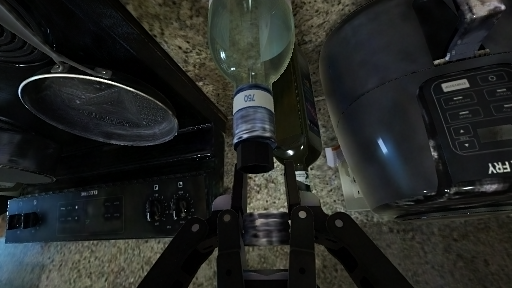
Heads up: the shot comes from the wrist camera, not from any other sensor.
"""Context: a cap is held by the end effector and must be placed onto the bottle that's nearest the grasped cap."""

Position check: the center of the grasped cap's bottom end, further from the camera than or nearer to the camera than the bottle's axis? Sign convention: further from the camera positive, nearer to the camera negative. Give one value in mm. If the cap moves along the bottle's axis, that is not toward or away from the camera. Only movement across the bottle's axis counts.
10.4
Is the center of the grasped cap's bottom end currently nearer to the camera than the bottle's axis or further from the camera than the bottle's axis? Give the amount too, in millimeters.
10.4 mm further
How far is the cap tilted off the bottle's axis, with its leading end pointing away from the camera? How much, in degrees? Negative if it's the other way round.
3
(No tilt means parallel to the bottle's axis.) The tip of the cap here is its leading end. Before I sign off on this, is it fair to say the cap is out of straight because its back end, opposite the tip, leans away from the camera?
No
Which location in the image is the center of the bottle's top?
(255, 169)
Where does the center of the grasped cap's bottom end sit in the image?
(265, 214)
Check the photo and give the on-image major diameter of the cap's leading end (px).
46
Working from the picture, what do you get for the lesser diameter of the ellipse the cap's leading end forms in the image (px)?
7
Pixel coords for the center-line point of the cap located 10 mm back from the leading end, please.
(266, 231)
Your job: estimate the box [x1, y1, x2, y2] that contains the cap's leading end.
[242, 210, 288, 217]
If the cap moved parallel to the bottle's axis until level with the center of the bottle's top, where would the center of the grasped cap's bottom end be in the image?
(263, 173)
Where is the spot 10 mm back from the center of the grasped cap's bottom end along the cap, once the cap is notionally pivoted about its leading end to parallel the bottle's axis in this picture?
(266, 231)
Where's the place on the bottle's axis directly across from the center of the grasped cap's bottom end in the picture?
(257, 213)
